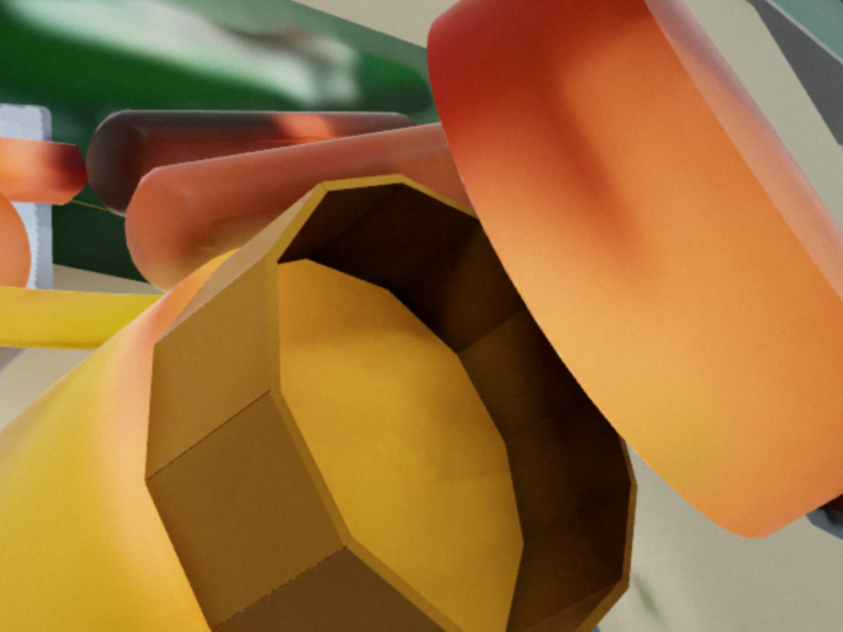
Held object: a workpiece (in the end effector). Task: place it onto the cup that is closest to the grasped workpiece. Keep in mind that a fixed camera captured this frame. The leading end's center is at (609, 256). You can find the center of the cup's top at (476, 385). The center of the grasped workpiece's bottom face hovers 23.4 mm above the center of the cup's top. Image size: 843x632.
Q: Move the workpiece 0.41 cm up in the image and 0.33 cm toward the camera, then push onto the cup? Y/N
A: No. That move goes the wrong way. Tilt the workpiece's back end 10° toward the camera, pivoting on its leading end. Move the workpiece 0.41 cm down in the image and 0.33 cm toward the camera. Then push it straight on.
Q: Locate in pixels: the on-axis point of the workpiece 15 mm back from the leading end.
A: (712, 189)
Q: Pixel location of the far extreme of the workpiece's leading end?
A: (659, 227)
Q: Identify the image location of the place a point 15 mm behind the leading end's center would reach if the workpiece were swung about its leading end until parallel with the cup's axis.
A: (707, 190)
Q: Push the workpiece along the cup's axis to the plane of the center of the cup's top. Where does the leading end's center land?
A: (472, 349)
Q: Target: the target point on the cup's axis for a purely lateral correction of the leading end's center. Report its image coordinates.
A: (618, 292)
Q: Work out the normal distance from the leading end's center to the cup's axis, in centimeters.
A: 0.53
